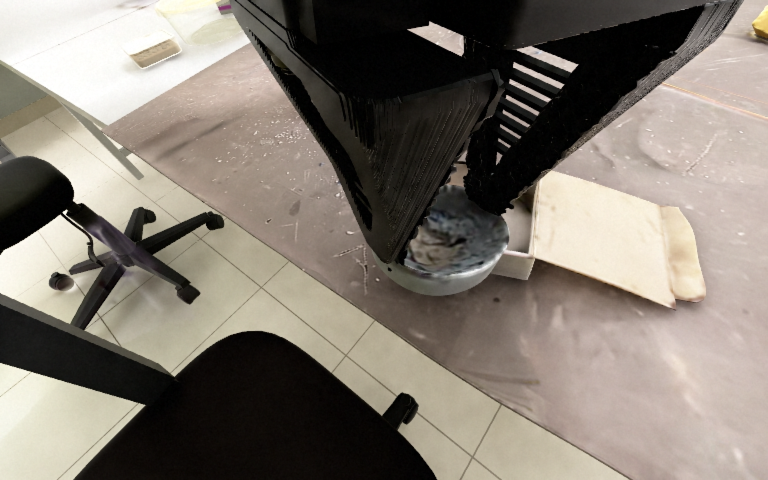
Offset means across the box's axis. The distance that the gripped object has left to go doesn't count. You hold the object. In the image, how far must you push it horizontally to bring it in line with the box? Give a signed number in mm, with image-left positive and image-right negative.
-17.9 mm

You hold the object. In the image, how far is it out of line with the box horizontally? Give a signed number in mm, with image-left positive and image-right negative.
+17.9 mm

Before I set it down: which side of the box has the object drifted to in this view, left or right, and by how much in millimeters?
Left, 17.9 millimeters

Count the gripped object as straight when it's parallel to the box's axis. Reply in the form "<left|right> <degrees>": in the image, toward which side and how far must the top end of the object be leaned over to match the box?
left 8

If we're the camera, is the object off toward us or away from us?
toward us

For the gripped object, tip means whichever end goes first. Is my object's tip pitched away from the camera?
No.

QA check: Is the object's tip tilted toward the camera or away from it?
The tip is tilted 7° toward the camera.

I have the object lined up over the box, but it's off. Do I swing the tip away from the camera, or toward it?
Away from the camera.
